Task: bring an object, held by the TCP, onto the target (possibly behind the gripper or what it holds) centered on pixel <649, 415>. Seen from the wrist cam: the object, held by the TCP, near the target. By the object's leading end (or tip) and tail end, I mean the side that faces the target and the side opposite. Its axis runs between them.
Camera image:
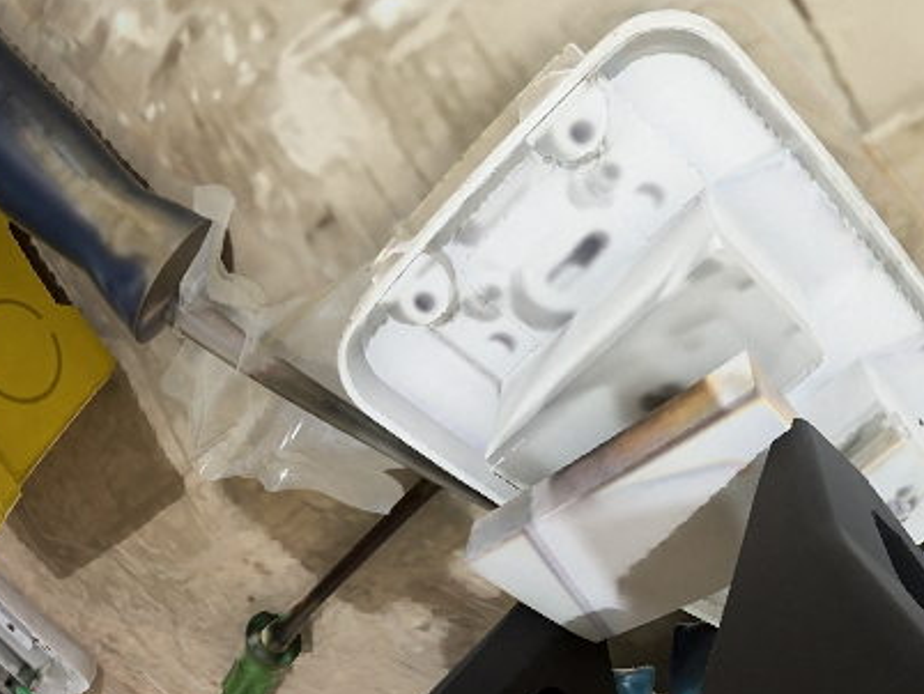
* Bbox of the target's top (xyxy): [477, 243, 830, 540]
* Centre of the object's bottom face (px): (659, 512)
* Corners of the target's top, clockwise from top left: (477, 464), (721, 243), (830, 357), (595, 540)
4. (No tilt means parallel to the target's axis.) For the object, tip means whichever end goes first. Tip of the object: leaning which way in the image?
Right
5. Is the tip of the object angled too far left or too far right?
Too far right
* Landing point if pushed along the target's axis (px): (653, 468)
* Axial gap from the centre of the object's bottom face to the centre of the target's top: 9 mm
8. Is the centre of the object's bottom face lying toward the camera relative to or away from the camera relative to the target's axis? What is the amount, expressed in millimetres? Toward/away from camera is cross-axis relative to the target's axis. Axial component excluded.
Away, 10 mm
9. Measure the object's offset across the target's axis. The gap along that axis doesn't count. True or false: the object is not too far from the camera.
False
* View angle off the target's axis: 36°
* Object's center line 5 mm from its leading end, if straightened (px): (663, 539)
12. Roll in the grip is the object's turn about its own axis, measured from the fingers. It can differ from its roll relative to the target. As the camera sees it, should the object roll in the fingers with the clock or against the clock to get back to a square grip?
against the clock
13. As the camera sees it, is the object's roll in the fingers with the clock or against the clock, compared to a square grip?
with the clock
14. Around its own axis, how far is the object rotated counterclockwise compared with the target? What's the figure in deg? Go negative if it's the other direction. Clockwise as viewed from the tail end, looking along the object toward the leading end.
-6
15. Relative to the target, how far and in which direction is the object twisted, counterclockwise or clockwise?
It's twisted 6° clockwise.
